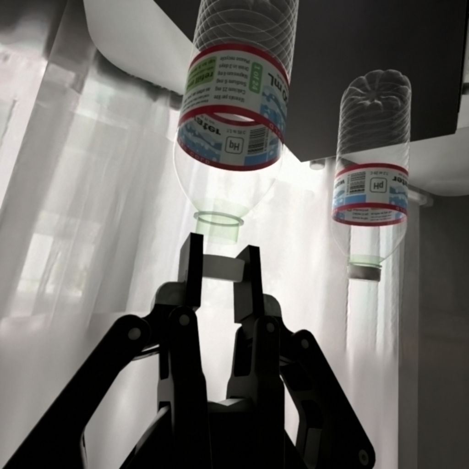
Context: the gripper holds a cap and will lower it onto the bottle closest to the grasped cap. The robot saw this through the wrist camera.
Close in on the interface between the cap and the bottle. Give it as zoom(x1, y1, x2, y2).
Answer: zoom(170, 200, 300, 330)
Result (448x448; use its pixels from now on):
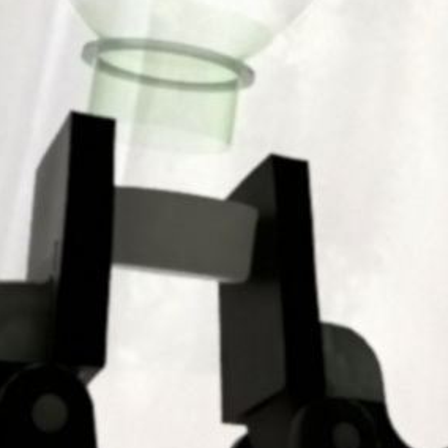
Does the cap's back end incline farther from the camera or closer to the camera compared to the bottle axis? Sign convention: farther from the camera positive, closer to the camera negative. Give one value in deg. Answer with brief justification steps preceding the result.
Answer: If it were straight, the cap would be seen about 85° from end-on
It's seen about 84° from end-on
Its back end leans 85 - 84 = 1° closer to the camera, so its leading end points farther from the camera
Answer: -1
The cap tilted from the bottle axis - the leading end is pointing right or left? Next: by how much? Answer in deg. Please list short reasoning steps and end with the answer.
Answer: Leading end at (171, 200)
10 mm back along its center line: (162, 264)
If it were straight, that would be at (161, 264)
The difference has a component of 0.8 px right
At about 6.42 px/mm, that's 0.8 / 6.42 = 0.1 mm
Its back end leans asin(0.1 / 10) = 1° that way, so its leading end points left
Answer: left, 1°
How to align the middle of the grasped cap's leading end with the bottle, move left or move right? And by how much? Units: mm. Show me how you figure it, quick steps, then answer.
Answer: Leading end at (171, 200), bottle at (167, 72)
Gap along the axis ≈ 20.4 mm
Pushed straight on, it lands at (189, 76)
Its miss has a component of 22.4 px right
Scale that way ≈ 6.19 px/mm
Offset = 22.4 / 6.19 = 3.6 mm
Answer: left, 3.6 mm
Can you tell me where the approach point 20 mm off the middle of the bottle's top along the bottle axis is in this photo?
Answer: (148, 194)
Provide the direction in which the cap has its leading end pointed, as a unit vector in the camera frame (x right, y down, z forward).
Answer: [0.12, -0.97, 0.21]
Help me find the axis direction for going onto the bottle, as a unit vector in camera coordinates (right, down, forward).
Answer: [0.14, -0.97, 0.19]
